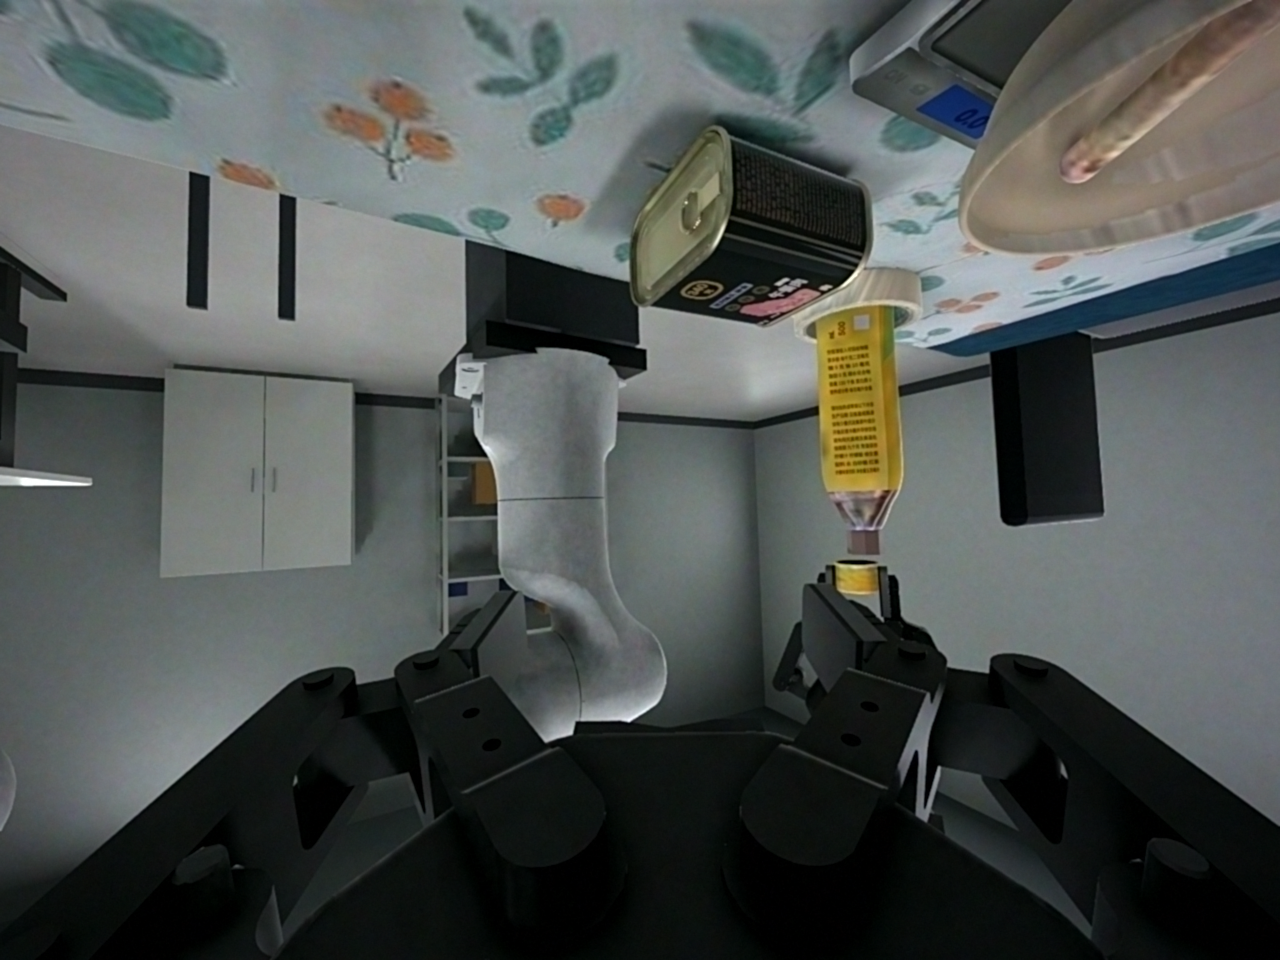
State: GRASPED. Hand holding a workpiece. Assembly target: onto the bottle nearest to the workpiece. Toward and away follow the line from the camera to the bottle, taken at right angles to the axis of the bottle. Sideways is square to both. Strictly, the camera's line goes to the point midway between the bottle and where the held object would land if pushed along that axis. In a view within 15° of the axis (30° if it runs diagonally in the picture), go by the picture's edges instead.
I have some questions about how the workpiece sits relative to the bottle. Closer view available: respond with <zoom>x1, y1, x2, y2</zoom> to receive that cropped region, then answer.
<zoom>800, 530, 900, 630</zoom>
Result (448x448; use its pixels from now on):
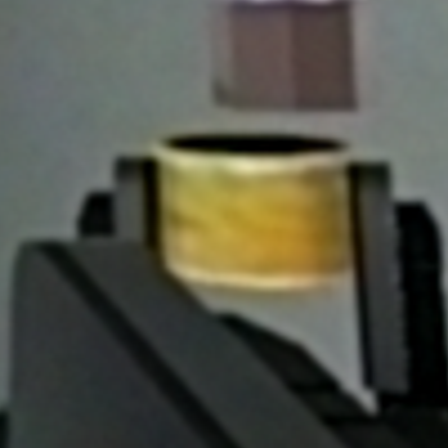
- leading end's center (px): [251, 144]
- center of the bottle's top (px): [296, 105]
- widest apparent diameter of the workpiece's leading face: 200 px
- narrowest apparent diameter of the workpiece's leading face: 25 px
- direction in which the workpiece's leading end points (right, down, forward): [-0.04, -1.00, 0.04]
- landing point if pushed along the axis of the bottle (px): [249, 103]
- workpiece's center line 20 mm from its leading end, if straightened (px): [257, 257]
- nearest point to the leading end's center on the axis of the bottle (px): [298, 146]
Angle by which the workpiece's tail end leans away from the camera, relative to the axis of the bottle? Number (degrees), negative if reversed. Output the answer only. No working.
1
